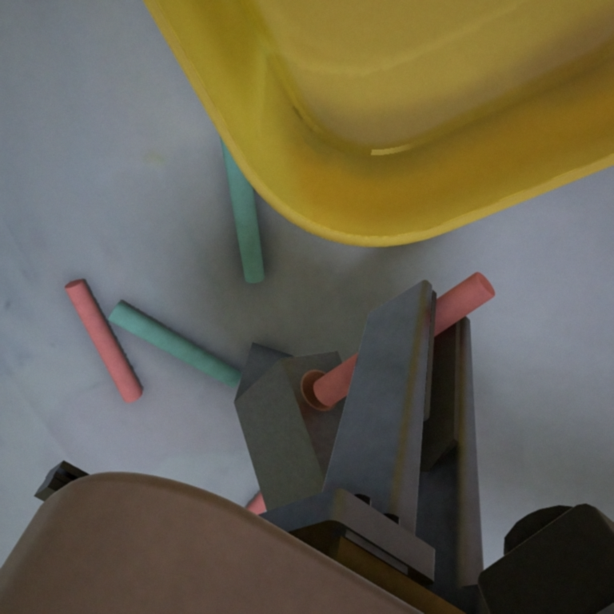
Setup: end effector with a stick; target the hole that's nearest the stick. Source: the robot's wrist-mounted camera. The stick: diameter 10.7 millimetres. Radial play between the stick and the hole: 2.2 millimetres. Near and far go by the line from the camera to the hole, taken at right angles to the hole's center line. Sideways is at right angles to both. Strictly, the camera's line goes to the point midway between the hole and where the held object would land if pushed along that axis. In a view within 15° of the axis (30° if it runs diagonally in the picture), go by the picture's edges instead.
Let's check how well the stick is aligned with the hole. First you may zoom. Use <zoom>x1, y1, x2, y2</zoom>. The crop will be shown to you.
<zoom>280, 360, 380, 460</zoom>
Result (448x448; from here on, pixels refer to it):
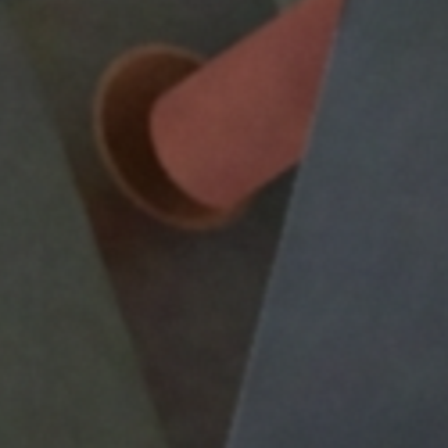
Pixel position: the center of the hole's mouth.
x=179, y=135
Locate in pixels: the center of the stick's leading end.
x=195, y=150
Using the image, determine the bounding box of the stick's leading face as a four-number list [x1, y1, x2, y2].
[147, 93, 241, 209]
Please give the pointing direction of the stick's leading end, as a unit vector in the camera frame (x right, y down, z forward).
[-0.66, 0.54, 0.52]
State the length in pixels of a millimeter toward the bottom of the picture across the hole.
11.8
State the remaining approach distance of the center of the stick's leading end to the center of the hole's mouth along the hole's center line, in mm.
2.9 mm
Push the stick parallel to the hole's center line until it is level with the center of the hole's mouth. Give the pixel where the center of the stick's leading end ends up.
x=177, y=163
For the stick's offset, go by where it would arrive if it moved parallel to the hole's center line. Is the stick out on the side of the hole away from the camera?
No
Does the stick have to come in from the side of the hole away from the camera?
No
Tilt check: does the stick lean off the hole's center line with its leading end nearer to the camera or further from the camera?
Nearer
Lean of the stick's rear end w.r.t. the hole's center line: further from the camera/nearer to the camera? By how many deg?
15 degrees further
